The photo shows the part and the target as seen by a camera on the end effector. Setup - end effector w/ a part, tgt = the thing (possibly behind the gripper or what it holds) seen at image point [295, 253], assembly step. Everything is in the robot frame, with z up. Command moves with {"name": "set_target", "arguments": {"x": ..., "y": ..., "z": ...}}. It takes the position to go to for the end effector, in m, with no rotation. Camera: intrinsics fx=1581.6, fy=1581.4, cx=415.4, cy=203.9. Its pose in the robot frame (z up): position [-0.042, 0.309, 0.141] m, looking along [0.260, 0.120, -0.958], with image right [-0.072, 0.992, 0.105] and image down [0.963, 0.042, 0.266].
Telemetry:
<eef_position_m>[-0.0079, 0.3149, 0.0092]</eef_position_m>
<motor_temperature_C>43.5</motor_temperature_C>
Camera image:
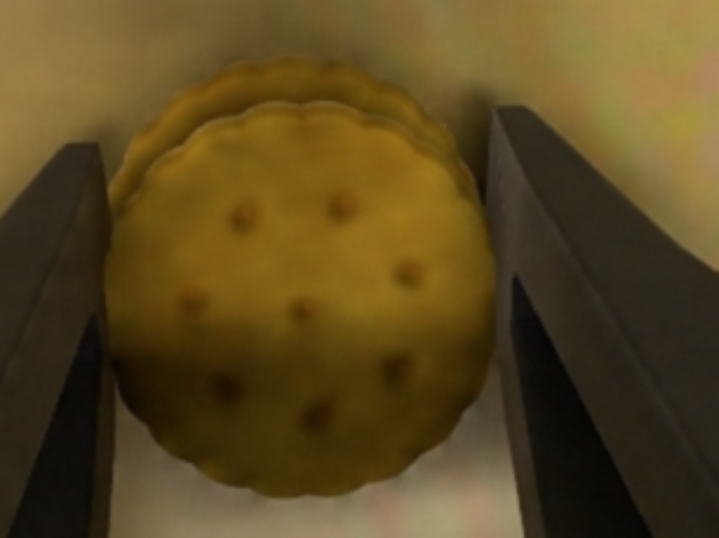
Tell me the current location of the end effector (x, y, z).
[-0.0079, 0.3149, 0.0092]

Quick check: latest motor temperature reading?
43.5 C

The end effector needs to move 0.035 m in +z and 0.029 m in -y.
{"name": "set_target", "arguments": {"x": -0.0079, "y": 0.2859, "z": 0.0442}}
